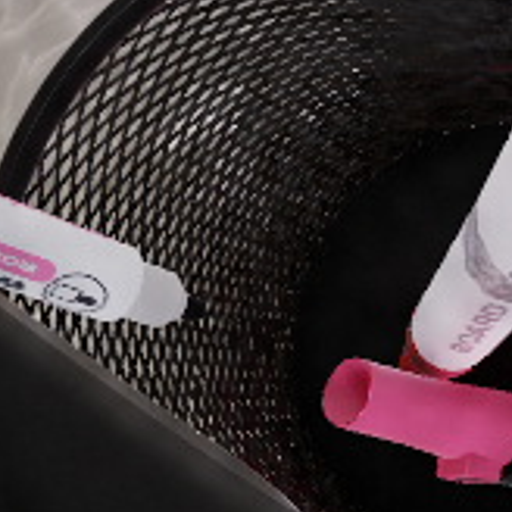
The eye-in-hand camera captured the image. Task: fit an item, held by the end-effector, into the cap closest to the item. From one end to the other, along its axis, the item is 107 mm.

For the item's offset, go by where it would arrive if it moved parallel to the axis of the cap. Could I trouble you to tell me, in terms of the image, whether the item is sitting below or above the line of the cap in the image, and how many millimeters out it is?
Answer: Above, 4.5 mm
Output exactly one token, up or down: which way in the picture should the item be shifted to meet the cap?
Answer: down
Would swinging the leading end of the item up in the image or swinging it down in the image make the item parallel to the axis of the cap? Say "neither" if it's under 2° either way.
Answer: neither
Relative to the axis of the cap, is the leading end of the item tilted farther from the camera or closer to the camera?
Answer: farther
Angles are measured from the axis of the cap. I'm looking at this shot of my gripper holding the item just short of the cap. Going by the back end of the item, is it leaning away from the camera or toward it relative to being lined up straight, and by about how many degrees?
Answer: Toward the camera, 8.0°
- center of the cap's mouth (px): x=346, y=392
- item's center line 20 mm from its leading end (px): x=86, y=272
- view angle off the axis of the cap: 48.8°
